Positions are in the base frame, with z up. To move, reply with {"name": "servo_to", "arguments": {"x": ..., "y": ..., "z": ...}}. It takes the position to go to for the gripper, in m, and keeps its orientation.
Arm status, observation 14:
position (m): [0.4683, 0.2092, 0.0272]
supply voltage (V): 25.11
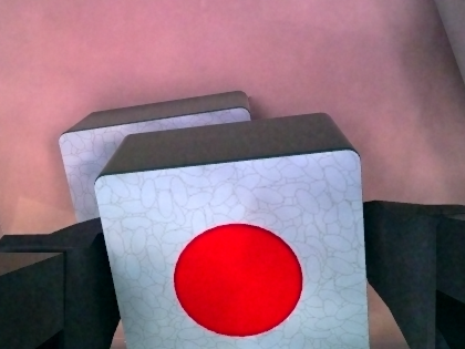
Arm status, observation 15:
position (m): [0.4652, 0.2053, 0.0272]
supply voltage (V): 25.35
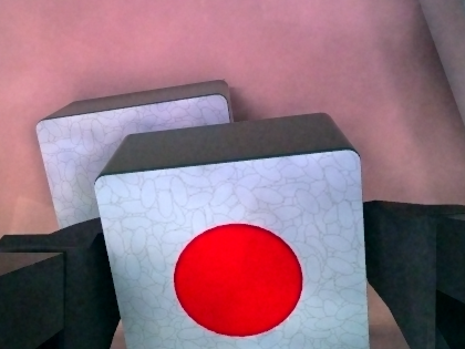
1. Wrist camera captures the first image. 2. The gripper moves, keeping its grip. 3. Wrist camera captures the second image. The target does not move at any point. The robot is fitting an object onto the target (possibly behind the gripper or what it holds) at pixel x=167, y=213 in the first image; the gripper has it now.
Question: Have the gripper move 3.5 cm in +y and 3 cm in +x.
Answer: {"name": "servo_to", "arguments": {"x": 0.4952, "y": 0.2403, "z": 0.0272}}
